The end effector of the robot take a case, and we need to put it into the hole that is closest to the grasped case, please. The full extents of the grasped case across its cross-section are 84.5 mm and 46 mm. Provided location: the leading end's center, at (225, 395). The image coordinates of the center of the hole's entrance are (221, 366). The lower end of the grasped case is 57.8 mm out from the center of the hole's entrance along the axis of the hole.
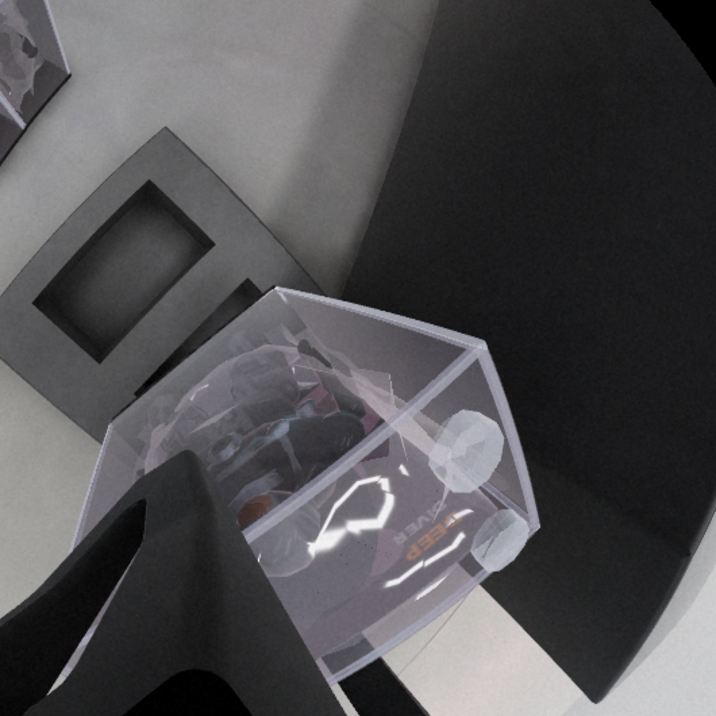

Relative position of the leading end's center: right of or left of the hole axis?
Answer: Left

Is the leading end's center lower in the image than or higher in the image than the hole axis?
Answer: Higher

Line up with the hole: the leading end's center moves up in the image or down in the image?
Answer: Down

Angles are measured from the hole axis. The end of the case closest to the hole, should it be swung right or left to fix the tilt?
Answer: It should be swung left.

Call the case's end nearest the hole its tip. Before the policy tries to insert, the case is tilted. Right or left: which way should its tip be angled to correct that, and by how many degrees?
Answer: Left, 4 degrees

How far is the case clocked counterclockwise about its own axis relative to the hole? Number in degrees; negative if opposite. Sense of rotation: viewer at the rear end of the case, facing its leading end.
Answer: -6

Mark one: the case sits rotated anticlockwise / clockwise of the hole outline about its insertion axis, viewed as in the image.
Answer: clockwise
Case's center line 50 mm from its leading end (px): (248, 447)
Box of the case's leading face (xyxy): [110, 285, 335, 492]
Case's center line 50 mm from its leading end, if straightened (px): (260, 444)
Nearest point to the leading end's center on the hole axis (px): (249, 397)
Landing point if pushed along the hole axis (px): (202, 364)
